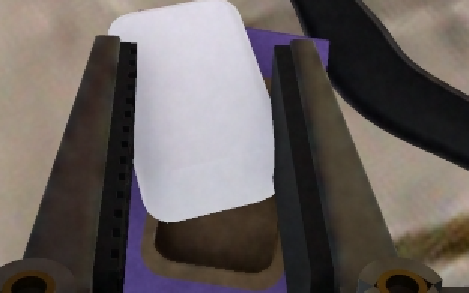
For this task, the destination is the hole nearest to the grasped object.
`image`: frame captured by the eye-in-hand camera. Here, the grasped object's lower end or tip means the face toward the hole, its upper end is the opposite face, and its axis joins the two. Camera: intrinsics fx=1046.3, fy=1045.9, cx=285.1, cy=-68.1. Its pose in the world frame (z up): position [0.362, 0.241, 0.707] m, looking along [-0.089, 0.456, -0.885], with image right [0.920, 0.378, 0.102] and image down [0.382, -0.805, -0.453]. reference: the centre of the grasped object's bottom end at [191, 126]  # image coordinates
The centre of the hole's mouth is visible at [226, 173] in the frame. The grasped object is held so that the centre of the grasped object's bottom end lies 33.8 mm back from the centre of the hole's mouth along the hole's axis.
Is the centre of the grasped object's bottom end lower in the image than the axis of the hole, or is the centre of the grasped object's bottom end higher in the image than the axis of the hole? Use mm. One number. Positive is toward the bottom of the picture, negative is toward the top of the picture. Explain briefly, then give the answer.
Lower end at [191, 126], hole at [226, 173]
Gap along the axis ≈ 33.8 mm
Pushed straight in, it lands at [188, 169]
Its miss has a component of 3.1 px toward the top of the picture
Scale that way ≈ 4.46 px/mm
Offset = 3.1 / 4.46 = 0.7 mm
=> -0.7

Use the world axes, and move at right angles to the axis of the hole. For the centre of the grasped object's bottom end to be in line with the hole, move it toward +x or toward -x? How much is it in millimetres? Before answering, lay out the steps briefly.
Move to the right ≈ 8.4 mm, along [0.92, 0.38, 0.00]
Move toward the bottom of the picture ≈ 0.7 mm, along [0.38, -0.92, 0.00]
x: 8.4 × 0.92 + 0.7 × 0.38 = 8.0 mm
=> 8.0 mm +x

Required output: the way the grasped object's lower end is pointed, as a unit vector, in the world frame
[0.09, -0.24, -0.97]

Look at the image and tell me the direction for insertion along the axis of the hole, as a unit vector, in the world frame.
[0.00, 0.00, -1.00]

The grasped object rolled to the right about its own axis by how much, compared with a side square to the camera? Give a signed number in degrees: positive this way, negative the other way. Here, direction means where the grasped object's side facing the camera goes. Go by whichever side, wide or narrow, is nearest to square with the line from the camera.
18

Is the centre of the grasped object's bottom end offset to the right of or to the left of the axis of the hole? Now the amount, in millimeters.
8.4 mm left

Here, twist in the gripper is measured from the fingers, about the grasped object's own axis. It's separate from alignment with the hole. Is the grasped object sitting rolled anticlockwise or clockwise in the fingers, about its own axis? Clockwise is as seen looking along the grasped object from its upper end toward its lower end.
anticlockwise

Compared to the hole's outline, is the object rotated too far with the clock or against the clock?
against

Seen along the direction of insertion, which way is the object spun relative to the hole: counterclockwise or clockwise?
It's spun counterclockwise.

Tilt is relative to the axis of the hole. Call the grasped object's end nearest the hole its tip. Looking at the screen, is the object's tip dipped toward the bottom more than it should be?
Yes
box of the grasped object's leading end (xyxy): [108, 35, 282, 231]
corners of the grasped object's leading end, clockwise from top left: [108, 58], [226, 35], [282, 199], [152, 231]
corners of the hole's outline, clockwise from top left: [182, 78], [296, 96], [273, 277], [149, 258]
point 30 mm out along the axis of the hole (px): [234, 136]
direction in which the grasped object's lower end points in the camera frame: [-0.11, 0.66, 0.74]
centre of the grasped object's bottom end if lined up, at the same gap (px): [235, 130]
